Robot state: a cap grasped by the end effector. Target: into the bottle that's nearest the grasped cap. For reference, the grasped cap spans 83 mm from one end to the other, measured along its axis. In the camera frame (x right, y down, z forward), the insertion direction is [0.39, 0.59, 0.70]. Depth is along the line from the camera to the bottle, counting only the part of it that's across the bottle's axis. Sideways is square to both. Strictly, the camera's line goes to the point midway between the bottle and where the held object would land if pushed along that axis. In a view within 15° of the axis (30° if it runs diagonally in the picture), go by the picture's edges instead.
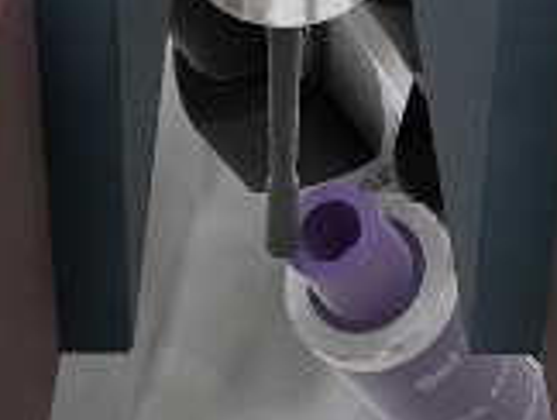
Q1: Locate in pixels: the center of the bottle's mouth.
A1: [330, 230]
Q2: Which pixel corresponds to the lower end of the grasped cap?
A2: [282, 242]
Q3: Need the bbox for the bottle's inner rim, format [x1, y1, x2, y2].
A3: [298, 199, 361, 262]
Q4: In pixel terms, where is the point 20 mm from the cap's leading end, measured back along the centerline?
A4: [283, 137]
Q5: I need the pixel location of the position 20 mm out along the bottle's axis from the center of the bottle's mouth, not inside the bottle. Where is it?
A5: [256, 142]
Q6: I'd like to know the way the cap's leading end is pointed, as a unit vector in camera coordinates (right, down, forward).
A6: [0.00, 0.68, 0.73]
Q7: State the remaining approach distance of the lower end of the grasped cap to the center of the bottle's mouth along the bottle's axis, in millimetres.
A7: 2.5 mm
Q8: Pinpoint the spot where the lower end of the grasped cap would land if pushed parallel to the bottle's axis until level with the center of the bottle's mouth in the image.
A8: [291, 252]
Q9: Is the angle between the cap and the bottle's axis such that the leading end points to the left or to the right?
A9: left
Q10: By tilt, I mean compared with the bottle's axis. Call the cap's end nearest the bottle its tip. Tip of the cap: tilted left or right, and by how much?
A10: Left by 20.2°
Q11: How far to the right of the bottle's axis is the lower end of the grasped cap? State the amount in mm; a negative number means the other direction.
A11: -4.6
